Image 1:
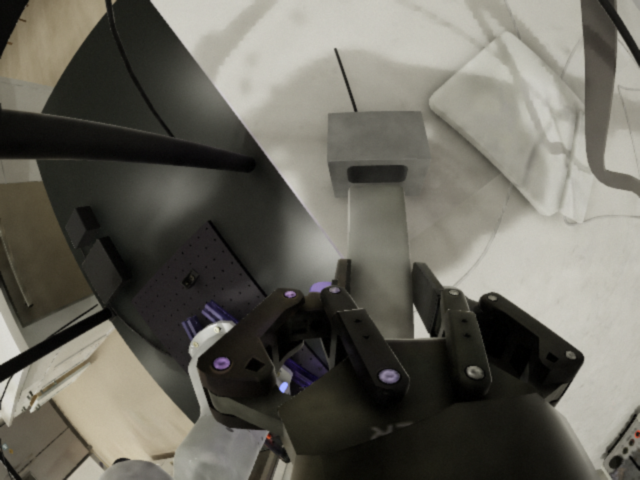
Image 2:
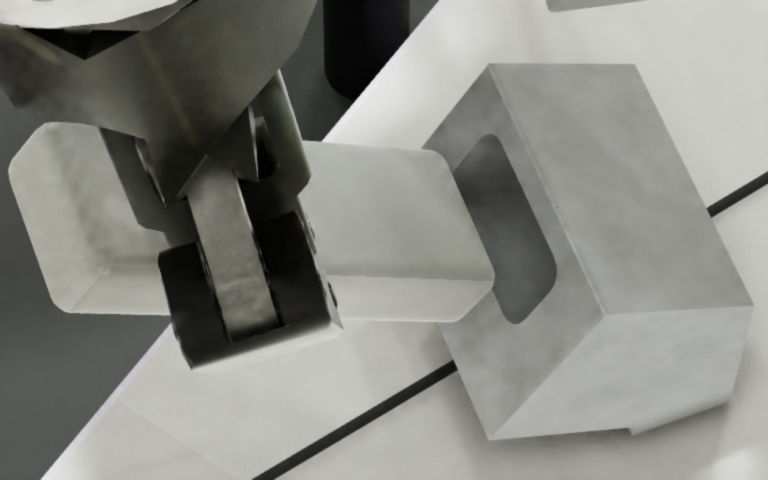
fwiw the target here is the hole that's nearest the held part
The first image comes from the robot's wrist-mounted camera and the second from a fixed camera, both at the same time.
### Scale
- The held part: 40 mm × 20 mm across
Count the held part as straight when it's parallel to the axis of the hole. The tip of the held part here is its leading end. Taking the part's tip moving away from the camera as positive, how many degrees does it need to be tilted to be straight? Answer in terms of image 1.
-6°

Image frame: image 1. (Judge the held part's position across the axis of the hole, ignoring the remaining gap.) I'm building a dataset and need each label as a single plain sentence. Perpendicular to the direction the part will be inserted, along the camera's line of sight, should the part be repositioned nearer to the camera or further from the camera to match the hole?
It should be repositioned nearer to the camera.

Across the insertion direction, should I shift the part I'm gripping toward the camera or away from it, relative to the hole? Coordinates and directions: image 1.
I should shift it toward the camera.

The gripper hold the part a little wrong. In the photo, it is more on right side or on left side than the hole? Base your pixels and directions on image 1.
Left side

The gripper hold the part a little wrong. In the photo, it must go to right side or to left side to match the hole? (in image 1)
Right side

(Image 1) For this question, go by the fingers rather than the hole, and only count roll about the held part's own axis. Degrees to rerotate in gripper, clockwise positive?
+7°

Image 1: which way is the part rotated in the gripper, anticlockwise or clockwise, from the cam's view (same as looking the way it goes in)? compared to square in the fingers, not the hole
anticlockwise

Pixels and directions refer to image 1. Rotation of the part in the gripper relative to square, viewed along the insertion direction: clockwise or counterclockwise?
Counterclockwise
